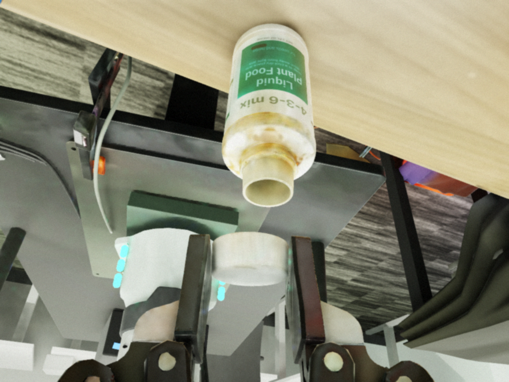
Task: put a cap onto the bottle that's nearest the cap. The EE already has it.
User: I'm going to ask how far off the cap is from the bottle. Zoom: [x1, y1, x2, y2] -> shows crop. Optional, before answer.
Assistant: [100, 80, 320, 300]
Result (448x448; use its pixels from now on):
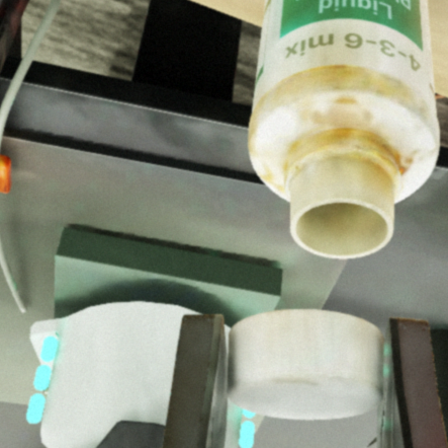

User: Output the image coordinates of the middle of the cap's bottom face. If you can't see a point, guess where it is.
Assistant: (306, 336)

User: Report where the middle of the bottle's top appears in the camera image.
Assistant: (341, 231)

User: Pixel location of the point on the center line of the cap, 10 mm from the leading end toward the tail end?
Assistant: (304, 393)

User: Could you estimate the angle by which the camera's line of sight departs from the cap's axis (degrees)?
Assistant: 69.9°

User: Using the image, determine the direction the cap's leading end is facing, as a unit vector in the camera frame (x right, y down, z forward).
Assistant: [0.02, -0.88, 0.47]

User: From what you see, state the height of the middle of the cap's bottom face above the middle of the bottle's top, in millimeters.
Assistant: 29.5 mm

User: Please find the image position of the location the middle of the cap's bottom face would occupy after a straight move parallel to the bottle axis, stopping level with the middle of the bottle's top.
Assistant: (311, 202)

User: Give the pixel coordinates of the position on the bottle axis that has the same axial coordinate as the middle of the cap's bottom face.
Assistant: (340, 362)

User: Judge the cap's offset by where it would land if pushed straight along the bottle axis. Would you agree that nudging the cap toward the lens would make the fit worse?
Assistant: Yes

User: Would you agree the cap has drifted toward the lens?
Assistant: Yes

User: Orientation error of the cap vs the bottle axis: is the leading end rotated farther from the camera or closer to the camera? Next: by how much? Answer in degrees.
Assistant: closer, 7.5°

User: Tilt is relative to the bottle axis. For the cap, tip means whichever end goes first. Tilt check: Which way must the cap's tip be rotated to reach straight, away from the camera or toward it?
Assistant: The tip must be rotated 7.5° away from the camera.

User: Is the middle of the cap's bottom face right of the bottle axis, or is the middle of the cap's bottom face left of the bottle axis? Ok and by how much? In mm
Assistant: left, 6.2 mm

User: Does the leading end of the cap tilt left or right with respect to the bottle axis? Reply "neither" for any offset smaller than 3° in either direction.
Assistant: neither
